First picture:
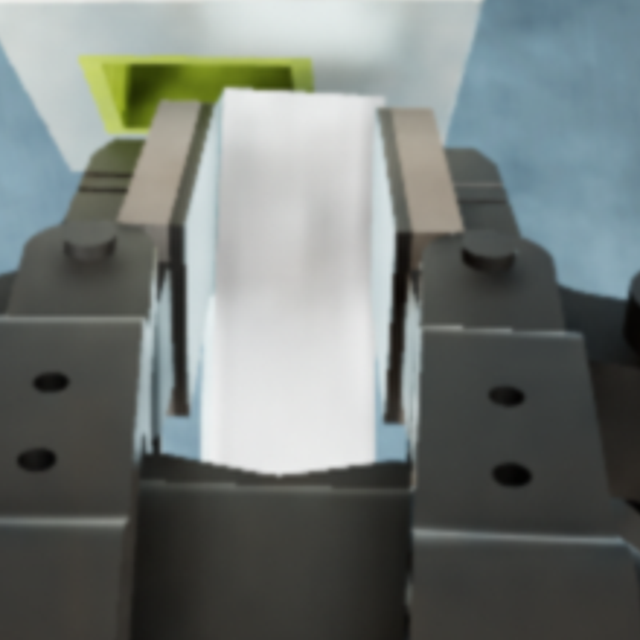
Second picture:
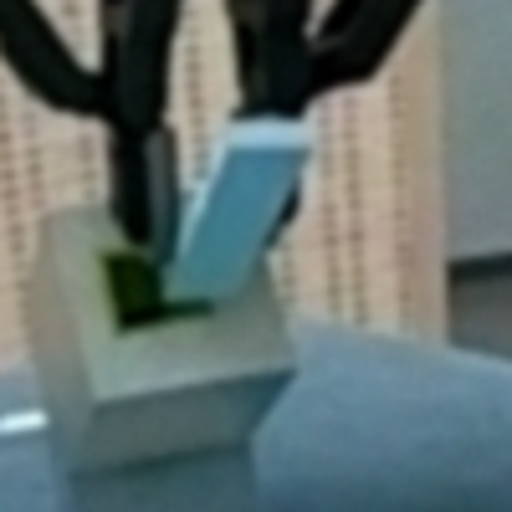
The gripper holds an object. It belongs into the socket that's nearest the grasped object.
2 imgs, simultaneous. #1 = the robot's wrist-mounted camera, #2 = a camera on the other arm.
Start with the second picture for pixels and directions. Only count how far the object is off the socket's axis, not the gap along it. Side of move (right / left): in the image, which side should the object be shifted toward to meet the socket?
Left
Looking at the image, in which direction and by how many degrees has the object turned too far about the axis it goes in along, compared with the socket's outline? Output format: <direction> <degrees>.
clockwise 9.4
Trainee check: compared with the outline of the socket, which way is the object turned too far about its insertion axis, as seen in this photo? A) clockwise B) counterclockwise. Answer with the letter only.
A
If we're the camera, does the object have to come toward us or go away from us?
toward us
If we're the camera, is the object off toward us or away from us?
away from us
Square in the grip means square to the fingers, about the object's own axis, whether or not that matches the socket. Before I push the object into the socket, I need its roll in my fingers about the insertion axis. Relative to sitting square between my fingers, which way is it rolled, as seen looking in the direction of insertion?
Clockwise
